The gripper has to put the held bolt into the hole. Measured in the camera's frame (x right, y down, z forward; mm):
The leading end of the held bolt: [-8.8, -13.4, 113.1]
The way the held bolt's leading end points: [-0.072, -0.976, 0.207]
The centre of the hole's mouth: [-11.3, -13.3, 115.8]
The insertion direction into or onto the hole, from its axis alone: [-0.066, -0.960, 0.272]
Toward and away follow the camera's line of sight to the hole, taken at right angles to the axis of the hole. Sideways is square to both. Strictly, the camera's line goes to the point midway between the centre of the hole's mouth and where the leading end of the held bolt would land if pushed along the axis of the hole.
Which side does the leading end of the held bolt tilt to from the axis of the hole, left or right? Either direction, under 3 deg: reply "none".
none
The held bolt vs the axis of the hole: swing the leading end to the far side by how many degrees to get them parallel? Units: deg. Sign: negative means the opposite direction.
+4
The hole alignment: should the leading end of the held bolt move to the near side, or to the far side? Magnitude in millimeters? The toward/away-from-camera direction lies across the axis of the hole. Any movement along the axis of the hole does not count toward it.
far side, 2.8 mm
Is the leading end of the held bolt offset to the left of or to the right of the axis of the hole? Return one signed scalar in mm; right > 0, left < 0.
+2.3
